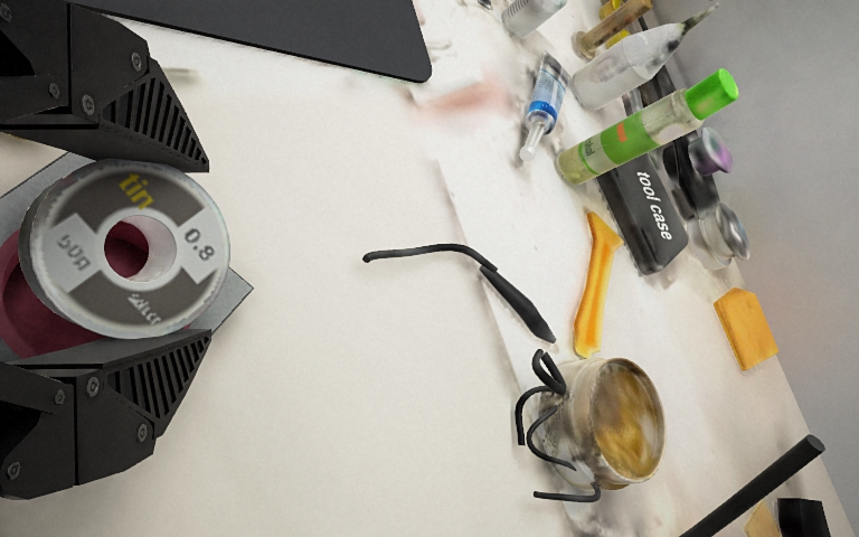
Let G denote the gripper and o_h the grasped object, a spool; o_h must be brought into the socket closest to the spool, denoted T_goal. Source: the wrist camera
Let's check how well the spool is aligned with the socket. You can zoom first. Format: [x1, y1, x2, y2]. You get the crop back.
[0, 110, 300, 410]
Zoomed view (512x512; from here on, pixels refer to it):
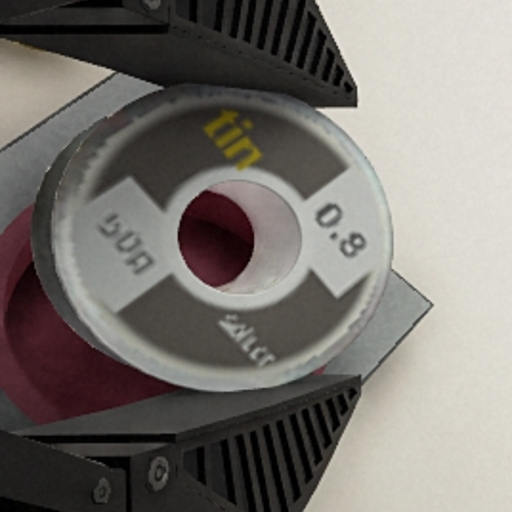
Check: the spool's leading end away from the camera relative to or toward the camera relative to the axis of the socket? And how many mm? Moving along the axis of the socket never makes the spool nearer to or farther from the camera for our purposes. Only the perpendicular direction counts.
Away, 10.9 mm
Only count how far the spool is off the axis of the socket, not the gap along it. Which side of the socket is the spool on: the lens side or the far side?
the far side
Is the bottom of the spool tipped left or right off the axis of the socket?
Left
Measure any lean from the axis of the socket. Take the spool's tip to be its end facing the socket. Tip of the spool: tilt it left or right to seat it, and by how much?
Right by 12°
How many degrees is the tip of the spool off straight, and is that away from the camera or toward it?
16°, away from the camera
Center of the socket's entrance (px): (172, 308)
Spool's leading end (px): (199, 239)
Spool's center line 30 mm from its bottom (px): (242, 241)
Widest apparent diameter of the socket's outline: 313 px
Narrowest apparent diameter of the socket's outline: 259 px
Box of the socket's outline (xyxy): [3, 182, 315, 442]
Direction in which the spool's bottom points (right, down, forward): [-0.67, -0.04, 0.74]
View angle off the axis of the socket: 17 degrees
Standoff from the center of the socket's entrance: 16.4 mm
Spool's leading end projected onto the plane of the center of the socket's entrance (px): (189, 263)
